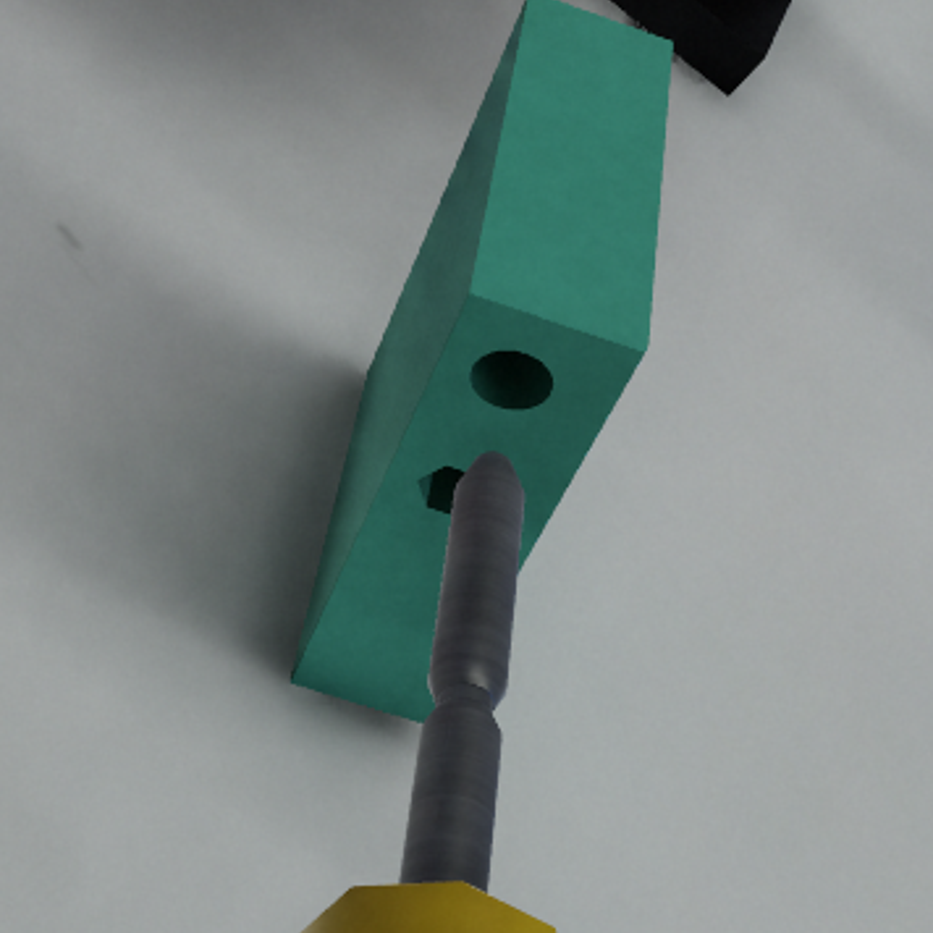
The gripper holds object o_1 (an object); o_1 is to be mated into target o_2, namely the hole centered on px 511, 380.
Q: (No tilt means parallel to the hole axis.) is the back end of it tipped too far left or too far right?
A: right
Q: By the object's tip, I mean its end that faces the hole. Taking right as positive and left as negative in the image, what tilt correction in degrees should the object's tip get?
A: 2°
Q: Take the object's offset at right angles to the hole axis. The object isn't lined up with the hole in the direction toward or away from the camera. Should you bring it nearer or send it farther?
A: Farther
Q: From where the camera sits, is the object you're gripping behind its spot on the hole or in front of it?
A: In front
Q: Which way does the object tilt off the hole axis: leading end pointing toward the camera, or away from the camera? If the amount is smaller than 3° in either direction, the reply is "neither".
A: Away
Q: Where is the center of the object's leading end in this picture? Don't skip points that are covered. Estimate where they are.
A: [493, 464]
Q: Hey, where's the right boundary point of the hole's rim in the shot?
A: [553, 387]
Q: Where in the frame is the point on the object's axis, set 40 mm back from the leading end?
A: [446, 861]
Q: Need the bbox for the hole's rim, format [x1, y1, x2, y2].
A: [469, 350, 553, 410]
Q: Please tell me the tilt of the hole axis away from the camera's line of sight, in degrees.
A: 46°
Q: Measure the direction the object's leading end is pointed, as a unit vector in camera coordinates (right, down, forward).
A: [0.08, -0.55, 0.83]
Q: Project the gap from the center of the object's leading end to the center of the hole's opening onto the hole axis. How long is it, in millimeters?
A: 16.7 mm
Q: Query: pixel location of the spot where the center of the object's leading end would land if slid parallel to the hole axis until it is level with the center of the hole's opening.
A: [515, 331]
